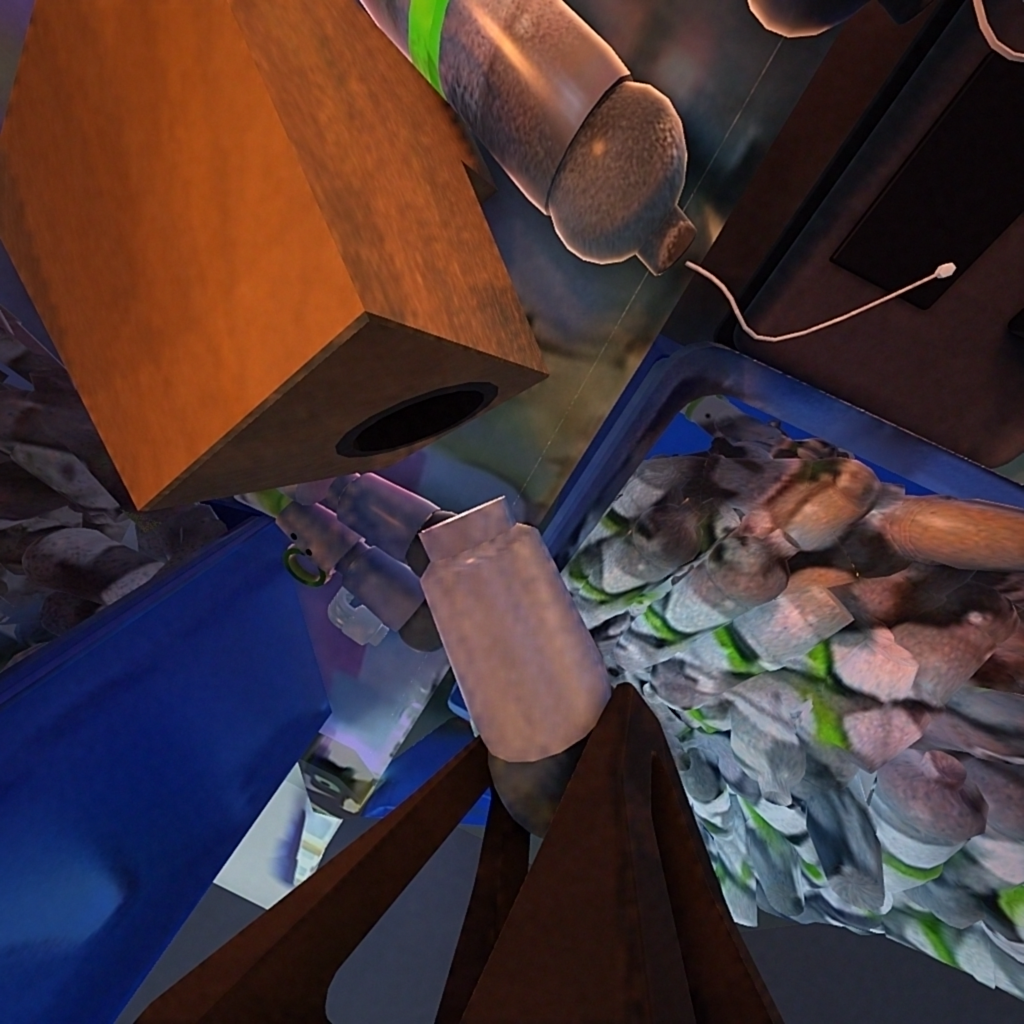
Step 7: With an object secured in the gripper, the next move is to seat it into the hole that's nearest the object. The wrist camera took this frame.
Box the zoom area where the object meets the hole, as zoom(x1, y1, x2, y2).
zoom(120, 300, 730, 910)
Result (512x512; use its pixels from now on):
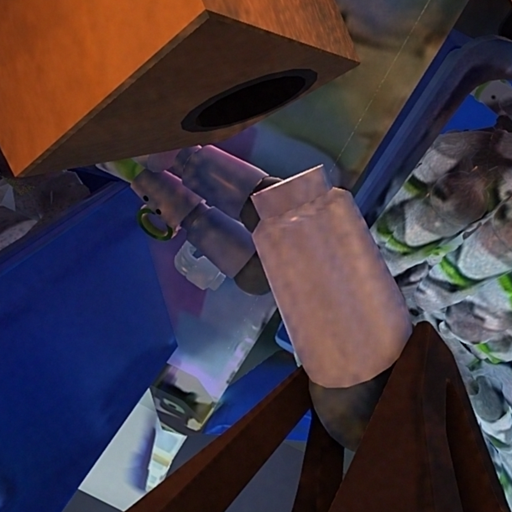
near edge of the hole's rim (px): (245, 87)
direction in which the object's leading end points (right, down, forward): [-0.39, -0.92, -0.07]
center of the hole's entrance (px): (253, 103)
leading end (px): (287, 180)

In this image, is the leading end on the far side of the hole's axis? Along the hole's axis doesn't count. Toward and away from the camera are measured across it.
no

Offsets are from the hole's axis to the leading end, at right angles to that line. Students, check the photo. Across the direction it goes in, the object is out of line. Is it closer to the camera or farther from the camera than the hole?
Closer
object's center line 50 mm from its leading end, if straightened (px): (356, 336)
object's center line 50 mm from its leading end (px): (356, 336)
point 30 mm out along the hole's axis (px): (293, 195)
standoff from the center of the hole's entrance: 25 mm
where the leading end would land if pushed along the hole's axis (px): (251, 97)

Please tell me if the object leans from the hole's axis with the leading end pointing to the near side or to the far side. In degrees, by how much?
0°
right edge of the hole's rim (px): (306, 82)
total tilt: 0°
